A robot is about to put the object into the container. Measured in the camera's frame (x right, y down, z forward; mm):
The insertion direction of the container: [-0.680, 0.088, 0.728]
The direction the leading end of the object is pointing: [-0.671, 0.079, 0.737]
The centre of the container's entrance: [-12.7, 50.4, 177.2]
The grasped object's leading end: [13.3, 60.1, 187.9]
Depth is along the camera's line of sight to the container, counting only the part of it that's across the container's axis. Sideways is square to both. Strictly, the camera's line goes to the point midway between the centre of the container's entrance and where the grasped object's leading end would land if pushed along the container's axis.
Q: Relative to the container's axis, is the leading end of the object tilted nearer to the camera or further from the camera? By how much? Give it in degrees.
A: Further, 1°

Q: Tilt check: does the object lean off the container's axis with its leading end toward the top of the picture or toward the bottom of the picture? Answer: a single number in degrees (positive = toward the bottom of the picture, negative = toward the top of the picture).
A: -1

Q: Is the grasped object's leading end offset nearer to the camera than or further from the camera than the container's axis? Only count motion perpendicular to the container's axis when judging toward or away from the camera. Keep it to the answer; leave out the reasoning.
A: Further

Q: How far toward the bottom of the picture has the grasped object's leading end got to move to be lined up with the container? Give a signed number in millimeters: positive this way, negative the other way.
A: -1.3
